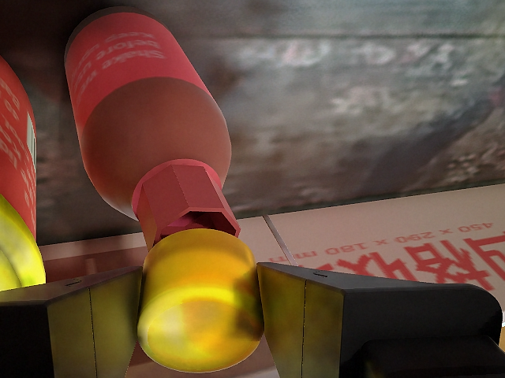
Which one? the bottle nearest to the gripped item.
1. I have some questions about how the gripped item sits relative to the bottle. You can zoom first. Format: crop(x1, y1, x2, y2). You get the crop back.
crop(90, 168, 300, 378)
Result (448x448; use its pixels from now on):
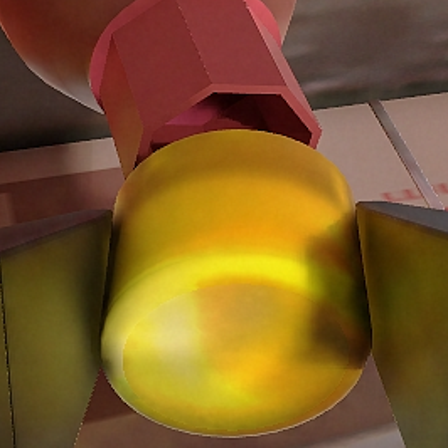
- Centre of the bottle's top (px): (227, 159)
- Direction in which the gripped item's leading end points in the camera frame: [-0.08, -0.58, 0.81]
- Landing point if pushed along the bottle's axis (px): (226, 187)
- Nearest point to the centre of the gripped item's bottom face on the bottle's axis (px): (236, 183)
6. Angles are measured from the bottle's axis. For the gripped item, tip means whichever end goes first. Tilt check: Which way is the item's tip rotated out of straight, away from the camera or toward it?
The tip is rotated 5° away from the camera.
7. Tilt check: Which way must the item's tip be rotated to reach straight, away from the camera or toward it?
The tip must be rotated 5° toward the camera.
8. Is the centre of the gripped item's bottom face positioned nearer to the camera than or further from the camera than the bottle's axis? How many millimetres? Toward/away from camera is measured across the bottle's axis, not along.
Further, 5.2 mm
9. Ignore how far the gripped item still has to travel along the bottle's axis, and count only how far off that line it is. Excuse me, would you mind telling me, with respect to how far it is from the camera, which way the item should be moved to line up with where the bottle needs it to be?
Nearer the camera
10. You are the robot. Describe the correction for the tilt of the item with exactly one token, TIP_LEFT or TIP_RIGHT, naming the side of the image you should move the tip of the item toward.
TIP_LEFT
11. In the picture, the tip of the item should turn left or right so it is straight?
left
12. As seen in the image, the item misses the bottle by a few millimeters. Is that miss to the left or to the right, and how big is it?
To the left, 1.6 mm
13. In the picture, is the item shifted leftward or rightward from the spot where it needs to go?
It's shifted leftward.
